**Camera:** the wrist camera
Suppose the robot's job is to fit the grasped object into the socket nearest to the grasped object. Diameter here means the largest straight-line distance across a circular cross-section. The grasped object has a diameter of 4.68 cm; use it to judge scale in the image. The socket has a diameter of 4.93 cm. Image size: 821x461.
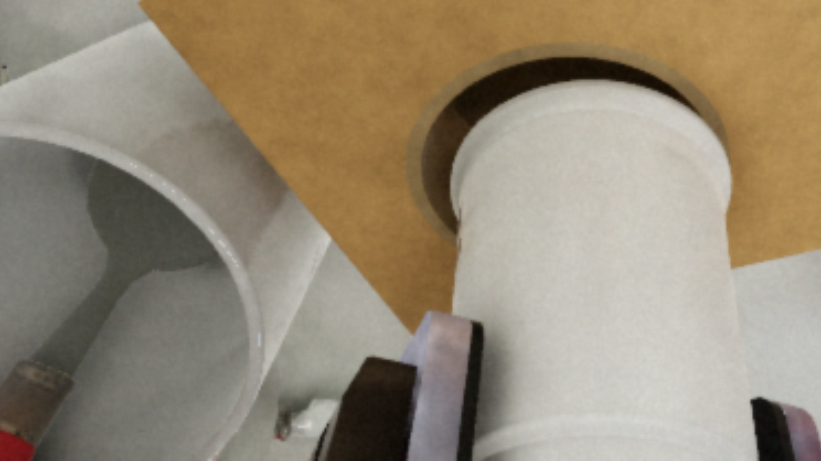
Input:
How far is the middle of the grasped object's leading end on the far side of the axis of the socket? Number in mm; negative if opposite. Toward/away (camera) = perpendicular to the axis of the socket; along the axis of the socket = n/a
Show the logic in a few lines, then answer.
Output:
Leading end at [589, 188], socket at [568, 177]
Gap along the axis ≈ 0.7 mm
Pushed straight in, it lands at [589, 185]
Its miss has a component of 8.6 px away from the camera
Scale that way ≈ 4.23 px/mm
Offset = 8.6 / 4.23 = 2.0 mm
=> 2.0
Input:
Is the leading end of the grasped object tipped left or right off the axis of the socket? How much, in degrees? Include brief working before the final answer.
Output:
Leading end at [589, 188]
30 mm back along its center line: [593, 338]
If it were straight, that would be at [599, 338]
The difference has a component of 5.5 px left
At about 7.15 px/mm, that's 5.5 / 7.15 = 0.8 mm
Its back end leans asin(0.8 / 30) = 2° that way, so its leading end points right
=> Right, 2°
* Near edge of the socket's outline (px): [560, 56]
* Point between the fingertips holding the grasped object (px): [594, 394]
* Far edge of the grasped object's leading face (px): [592, 275]
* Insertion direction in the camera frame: [-0.01, -0.66, 0.75]
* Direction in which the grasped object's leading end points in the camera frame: [0.01, -0.66, 0.75]
